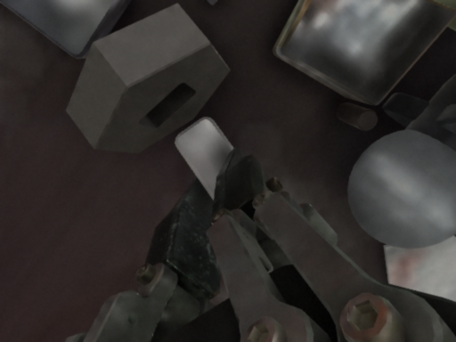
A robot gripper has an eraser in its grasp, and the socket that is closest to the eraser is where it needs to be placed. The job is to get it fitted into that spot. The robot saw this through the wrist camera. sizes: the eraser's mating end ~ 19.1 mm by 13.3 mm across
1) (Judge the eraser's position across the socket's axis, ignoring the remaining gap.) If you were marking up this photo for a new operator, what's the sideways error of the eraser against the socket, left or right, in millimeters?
Right, 2 mm

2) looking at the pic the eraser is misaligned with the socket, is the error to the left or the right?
to the right

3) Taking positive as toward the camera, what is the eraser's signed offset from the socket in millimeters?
-14 mm

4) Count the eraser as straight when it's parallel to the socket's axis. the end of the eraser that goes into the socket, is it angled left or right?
right

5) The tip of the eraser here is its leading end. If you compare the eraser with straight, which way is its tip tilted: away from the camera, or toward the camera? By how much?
Toward the camera, 3 degrees

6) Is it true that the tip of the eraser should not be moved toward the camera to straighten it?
Yes
